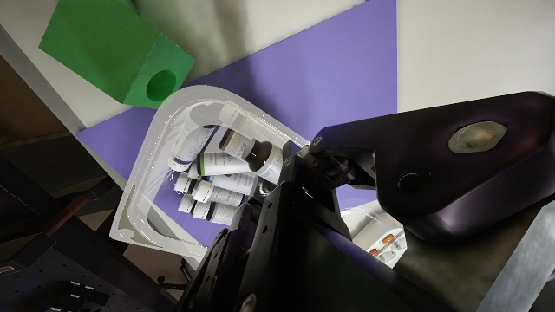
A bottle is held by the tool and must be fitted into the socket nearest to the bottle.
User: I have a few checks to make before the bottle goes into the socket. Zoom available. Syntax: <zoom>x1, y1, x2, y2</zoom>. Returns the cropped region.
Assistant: <zoom>60, 0, 330, 270</zoom>
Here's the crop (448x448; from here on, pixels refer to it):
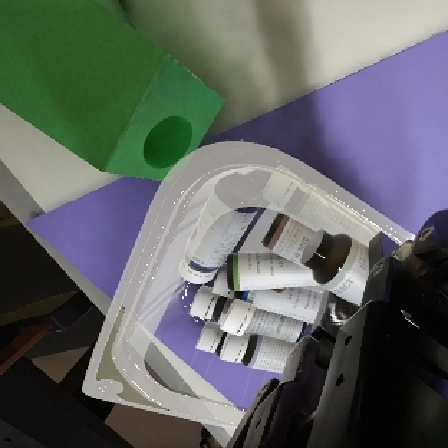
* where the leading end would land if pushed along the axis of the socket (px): (147, 130)
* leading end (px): (311, 246)
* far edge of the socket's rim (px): (184, 154)
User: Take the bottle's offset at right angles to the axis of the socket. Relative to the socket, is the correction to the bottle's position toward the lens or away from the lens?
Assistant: Away from the lens
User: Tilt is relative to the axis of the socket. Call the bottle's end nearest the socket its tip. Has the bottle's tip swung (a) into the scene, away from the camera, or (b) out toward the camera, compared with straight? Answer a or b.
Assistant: b
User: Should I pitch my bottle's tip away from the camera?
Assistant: Yes.
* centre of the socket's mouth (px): (169, 143)
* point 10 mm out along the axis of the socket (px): (190, 157)
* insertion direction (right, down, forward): [-0.81, -0.58, -0.09]
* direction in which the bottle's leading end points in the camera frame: [-0.76, -0.49, -0.42]
